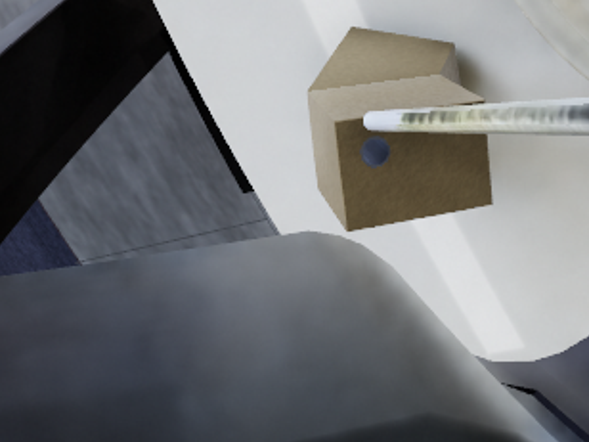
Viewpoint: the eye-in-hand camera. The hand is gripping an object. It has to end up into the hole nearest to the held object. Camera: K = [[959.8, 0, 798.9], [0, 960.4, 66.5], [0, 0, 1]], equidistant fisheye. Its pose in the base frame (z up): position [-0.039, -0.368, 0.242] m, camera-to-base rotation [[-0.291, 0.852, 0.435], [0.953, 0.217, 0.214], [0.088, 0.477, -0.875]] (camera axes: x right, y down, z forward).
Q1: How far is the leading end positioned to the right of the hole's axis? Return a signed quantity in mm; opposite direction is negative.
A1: -0.6
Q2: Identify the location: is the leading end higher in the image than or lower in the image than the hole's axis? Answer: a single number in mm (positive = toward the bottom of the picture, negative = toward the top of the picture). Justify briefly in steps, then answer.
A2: Leading end at (372, 121), hole at (375, 152)
Gap along the axis ≈ 3.0 mm
Pushed straight in, it lands at (369, 118)
Its miss has a component of 34.3 px toward the top of the picture
Scale that way ≈ 4.21 px/mm
Offset = 34.3 / 4.21 = 8.1 mm
Final answer: -8.1
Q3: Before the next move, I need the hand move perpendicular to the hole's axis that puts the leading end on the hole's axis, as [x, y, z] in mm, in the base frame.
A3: [7.5, 2.6, 2.1]
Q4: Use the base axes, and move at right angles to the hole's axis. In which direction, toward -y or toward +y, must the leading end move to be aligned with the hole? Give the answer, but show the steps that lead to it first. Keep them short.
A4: Move to the right ≈ 0.6 mm, along [-0.07, 0.85, -0.52]
Move toward the bottom of the picture ≈ 8.2 mm, along [0.92, 0.25, 0.29]
y: 0.6 × 0.85 + 8.2 × 0.25 = 2.6 mm
Final answer: +y
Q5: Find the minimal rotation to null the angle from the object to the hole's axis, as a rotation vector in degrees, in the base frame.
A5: [3, 11, -5]
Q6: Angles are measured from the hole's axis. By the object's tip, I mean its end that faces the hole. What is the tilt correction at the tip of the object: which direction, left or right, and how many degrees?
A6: Right, 4°
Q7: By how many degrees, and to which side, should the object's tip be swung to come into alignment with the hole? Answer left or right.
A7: 4 degrees, right
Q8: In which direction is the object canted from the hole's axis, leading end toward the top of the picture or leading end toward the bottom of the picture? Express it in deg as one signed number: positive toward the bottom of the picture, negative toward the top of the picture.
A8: 12
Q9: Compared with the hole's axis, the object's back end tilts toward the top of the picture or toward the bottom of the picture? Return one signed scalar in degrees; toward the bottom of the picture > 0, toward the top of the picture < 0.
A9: -12
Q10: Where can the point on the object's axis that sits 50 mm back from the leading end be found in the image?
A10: (445, 119)
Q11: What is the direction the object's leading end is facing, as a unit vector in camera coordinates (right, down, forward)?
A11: [-0.66, 0.05, 0.75]
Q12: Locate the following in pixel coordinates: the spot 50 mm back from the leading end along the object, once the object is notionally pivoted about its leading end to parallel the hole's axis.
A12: (436, 177)
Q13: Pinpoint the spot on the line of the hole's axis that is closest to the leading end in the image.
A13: (378, 155)
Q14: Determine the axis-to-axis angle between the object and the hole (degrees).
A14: 12°
